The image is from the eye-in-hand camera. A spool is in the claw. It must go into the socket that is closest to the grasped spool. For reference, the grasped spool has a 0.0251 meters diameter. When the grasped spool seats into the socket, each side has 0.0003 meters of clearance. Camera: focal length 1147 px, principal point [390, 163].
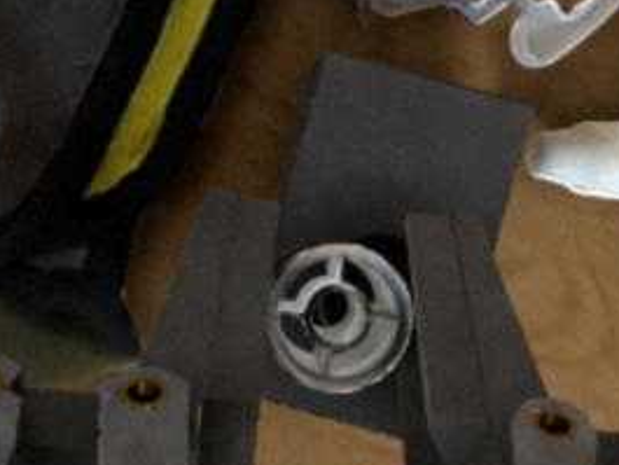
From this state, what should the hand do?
Swing the spool's tail end 10° to the left and 2° toward the bottom of the picture, pivoting on its leading end. Shift the spool 10 mm to the right. Then slide it straight in.
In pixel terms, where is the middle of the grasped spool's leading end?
[325, 304]
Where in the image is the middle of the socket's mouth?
[380, 298]
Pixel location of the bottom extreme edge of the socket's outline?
[380, 363]
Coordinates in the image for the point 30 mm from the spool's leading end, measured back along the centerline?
[337, 316]
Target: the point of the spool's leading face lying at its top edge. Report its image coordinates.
[325, 239]
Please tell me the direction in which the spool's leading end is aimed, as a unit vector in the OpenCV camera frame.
[-0.12, 0.06, 0.99]
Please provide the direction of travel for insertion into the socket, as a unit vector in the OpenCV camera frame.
[0.06, 0.02, 1.00]
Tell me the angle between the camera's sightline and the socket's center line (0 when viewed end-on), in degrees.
7°
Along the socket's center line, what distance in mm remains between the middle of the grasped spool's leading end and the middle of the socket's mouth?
Can't tell exactly when looking along the axis: roughly 5 to 29 mm. A side view would help.
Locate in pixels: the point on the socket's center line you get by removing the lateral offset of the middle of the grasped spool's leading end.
[376, 303]
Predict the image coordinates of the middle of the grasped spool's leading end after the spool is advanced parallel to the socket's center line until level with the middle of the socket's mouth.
[330, 299]
